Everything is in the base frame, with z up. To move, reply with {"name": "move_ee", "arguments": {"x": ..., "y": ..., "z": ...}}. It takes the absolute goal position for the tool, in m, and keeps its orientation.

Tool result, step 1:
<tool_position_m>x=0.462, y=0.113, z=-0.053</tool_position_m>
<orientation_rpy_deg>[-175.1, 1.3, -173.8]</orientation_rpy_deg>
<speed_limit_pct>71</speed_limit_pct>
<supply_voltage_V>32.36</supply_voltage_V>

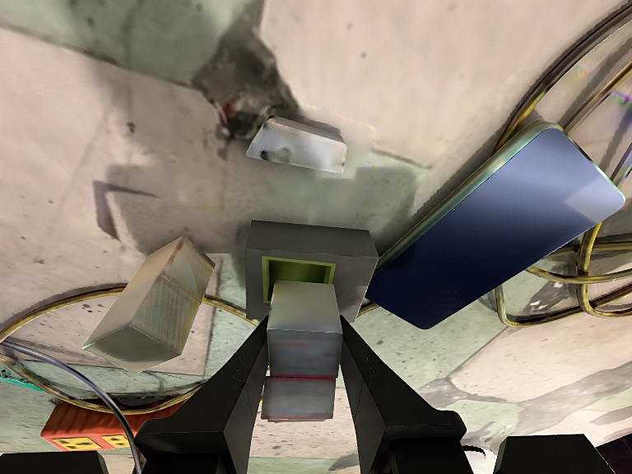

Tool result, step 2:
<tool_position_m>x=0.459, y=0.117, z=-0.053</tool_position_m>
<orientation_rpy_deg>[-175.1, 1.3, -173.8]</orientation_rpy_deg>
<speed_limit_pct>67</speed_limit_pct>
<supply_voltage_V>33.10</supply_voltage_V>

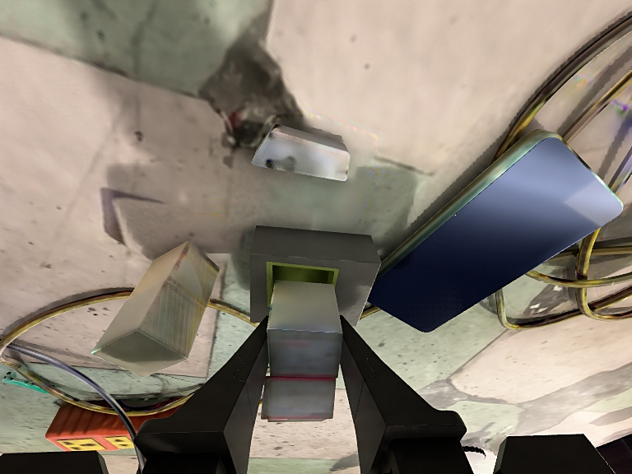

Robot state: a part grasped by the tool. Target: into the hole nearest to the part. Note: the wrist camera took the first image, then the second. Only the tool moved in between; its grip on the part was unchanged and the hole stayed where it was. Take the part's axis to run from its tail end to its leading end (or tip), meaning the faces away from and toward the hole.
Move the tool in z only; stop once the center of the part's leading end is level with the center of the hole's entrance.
{"name": "move_ee", "arguments": {"x": 0.459, "y": 0.117, "z": -0.064}}
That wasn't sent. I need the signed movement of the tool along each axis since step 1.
x=-0.003, y=0.004, z=0.000
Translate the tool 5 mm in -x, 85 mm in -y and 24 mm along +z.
{"name": "move_ee", "arguments": {"x": 0.454, "y": 0.032, "z": -0.029}}
